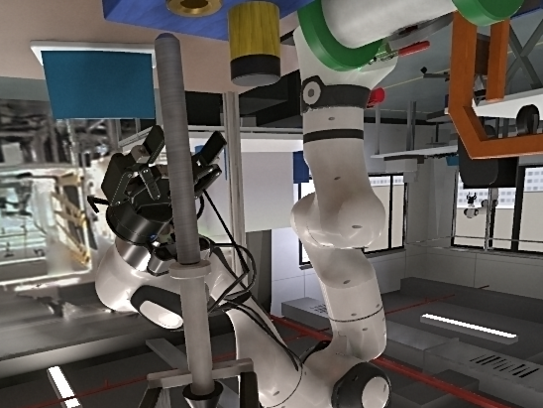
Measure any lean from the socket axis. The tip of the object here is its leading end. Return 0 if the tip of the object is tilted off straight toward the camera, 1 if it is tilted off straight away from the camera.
0
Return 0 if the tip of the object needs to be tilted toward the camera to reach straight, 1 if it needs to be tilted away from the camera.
1
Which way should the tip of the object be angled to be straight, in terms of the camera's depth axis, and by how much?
Away from the camera, 2°
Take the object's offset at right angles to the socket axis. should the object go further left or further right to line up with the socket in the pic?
further right
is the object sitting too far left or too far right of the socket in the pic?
too far left
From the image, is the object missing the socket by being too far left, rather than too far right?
Yes
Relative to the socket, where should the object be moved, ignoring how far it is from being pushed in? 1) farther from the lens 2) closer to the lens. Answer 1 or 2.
2
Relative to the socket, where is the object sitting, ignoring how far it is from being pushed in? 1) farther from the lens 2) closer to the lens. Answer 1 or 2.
1
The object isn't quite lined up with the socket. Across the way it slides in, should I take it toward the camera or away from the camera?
toward
